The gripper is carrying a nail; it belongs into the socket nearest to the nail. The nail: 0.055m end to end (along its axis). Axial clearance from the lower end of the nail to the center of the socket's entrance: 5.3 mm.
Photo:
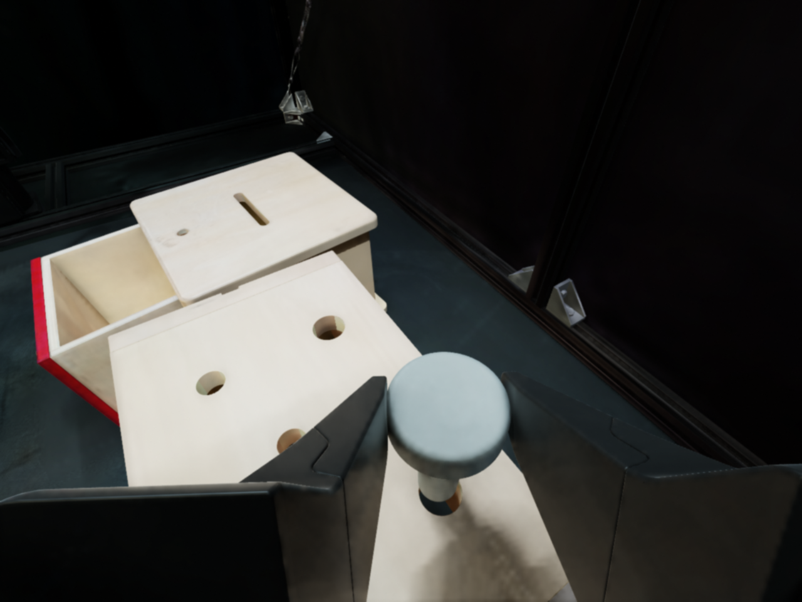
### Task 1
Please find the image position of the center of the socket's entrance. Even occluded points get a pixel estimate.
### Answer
(440, 491)
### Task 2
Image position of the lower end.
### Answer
(437, 481)
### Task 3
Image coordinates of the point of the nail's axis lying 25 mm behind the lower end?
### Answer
(441, 450)
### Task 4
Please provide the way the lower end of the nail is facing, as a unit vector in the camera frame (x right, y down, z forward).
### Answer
[0.02, 0.71, 0.70]
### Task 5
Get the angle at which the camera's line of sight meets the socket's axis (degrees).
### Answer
19
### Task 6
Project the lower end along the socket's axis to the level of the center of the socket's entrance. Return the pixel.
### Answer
(436, 486)
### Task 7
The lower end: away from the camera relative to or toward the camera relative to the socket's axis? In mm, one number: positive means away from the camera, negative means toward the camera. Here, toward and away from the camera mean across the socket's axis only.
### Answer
2
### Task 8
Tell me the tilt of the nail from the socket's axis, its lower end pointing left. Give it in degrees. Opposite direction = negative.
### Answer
0
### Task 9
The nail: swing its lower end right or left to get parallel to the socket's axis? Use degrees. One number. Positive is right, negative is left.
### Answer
0
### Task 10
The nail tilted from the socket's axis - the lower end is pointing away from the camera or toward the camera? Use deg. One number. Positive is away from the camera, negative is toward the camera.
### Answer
-1
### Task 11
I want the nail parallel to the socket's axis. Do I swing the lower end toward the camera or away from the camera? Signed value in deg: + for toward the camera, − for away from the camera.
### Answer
-1
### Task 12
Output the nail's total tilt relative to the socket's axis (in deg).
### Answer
1
